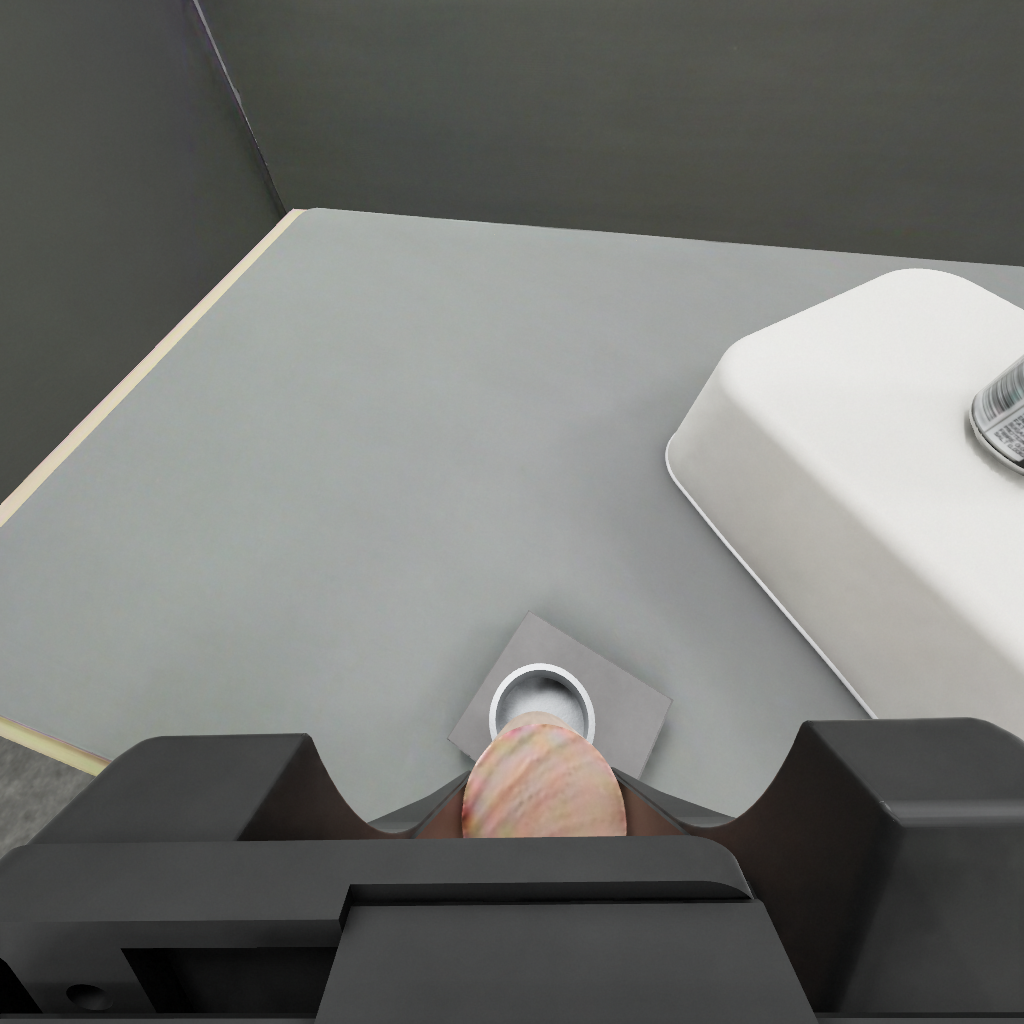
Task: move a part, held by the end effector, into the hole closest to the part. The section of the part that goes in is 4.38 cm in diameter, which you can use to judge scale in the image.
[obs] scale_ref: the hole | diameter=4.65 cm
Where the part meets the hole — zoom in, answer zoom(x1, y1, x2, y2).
zoom(380, 570, 710, 900)
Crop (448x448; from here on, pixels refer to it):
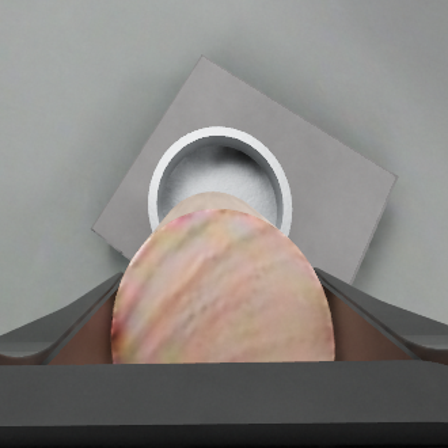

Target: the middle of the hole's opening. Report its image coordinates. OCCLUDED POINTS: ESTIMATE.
x=219, y=201

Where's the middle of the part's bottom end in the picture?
x=214, y=261

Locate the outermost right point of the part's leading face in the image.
x=277, y=261

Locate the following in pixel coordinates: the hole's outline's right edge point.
x=283, y=201

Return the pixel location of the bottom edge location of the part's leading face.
x=216, y=337

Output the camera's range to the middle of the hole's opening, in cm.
23.2 cm

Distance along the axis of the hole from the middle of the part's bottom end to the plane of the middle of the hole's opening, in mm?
Unclear when looking along the axis: roughly 0 to 10 mm. A side view would help.

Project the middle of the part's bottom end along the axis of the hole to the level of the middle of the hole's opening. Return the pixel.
x=214, y=261

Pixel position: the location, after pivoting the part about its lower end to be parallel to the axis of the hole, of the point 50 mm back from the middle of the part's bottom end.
x=213, y=265

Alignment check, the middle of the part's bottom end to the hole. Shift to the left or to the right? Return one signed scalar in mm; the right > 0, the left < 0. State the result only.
2.4

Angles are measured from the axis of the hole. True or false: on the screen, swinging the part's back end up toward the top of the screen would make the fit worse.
False

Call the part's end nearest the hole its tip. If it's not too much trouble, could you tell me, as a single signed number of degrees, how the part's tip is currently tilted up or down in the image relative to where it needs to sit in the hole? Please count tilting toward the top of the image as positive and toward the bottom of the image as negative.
+6°

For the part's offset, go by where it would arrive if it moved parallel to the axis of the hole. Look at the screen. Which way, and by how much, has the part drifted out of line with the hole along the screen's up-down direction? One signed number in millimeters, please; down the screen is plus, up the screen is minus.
+18.6 mm

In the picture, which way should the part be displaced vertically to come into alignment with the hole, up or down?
Up

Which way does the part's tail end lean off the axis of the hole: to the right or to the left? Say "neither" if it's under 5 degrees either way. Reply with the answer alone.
neither

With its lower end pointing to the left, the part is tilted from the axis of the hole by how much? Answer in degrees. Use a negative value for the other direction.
1
